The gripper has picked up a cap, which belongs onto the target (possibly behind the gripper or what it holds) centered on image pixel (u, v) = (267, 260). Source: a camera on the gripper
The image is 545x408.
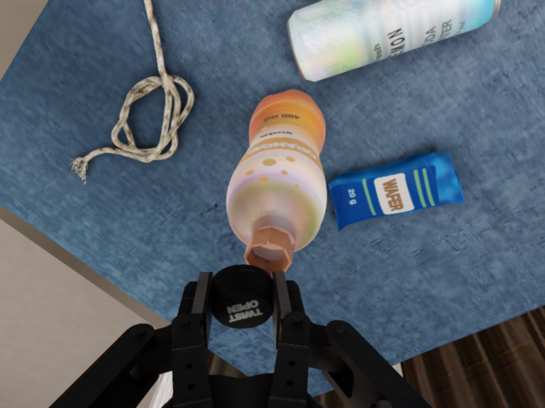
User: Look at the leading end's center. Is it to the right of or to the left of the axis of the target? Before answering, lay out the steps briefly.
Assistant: Leading end at [242, 285], target at [267, 260]
Gap along the axis ≈ 19.1 mm
Pushed straight on, it lands at [247, 261]
Its miss has a component of 19.1 px to the left
Scale that way ≈ 1.75 px/mm
Offset = 19.1 / 1.75 = 10.9 mm
=> Left

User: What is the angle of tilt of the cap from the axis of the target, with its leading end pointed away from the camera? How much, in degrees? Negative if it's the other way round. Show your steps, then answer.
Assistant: Leading end at [242, 285]
10 mm back along its center line: [242, 300]
If it were straight, that would be at [238, 299]
The difference has a component of 1.0 px further from the camera
At about 1.33 px/mm, that's 1.0 / 1.33 = 0.8 mm
Its back end leans asin(0.8 / 10) = 5° that way, so its leading end points nearer to the camera
=> -5

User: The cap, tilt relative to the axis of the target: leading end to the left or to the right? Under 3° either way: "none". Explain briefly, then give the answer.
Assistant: Leading end at [242, 285]
10 mm back along its center line: [242, 300]
If it were straight, that would be at [238, 299]
The difference has a component of 3.6 px to the right
At about 1.95 px/mm, that's 3.6 / 1.95 = 1.8 mm
Its back end leans asin(1.8 / 10) = 10° that way, so its leading end points to the left
=> Left

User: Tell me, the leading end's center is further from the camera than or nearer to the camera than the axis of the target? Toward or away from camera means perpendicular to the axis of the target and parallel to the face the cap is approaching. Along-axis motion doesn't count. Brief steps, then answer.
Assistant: Leading end at [242, 285], target at [267, 260]
Gap along the axis ≈ 19.1 mm
Pushed straight on, it lands at [247, 261]
Its miss has a component of 4.5 px further from the camera
Scale that way ≈ 1.3 px/mm
Offset = 4.5 / 1.3 = 3.5 mm
=> Further

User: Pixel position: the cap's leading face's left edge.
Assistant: [211, 283]

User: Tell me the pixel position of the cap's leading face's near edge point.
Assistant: [246, 264]

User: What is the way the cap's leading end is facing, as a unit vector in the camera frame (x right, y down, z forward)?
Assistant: [-0.06, -0.63, 0.77]
